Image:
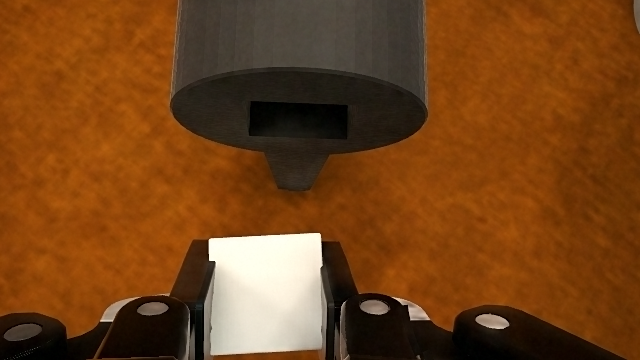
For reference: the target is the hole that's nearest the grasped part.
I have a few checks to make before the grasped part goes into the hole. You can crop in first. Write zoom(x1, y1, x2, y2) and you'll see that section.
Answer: zoom(70, 0, 410, 340)
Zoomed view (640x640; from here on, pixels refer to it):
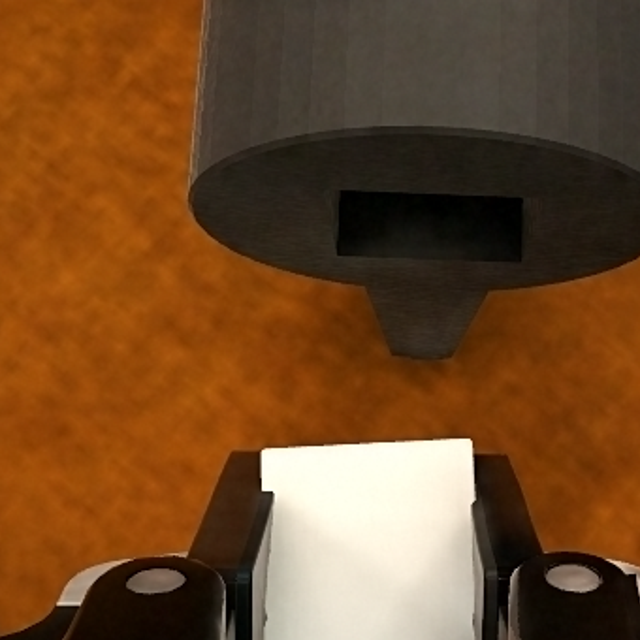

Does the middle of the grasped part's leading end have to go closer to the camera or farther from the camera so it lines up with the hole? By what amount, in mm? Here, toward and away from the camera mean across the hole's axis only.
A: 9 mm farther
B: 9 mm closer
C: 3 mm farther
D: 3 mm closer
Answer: B

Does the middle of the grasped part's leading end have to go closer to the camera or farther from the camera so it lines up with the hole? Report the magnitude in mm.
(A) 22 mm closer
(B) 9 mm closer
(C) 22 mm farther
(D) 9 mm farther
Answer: B

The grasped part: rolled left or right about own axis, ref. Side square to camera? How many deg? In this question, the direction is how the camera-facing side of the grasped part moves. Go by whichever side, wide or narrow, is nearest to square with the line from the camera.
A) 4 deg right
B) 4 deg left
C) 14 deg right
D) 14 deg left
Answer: B

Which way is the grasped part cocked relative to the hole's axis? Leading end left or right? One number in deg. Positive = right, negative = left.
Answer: -4

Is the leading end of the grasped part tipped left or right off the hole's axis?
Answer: left

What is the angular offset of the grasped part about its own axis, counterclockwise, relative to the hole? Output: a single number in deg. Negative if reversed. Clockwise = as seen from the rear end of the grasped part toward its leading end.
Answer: 3

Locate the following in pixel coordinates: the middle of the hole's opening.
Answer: (432,229)

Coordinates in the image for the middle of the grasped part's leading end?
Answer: (374,454)

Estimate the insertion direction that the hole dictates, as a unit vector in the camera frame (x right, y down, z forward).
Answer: [0.02, -0.97, 0.22]

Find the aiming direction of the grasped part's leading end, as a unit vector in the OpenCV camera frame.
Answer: [-0.05, -0.98, 0.22]

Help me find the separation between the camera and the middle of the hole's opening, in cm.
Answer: 13.3 cm

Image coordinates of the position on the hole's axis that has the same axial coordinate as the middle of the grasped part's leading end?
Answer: (426,447)

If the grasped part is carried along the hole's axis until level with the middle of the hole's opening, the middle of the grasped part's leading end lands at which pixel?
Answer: (383,249)
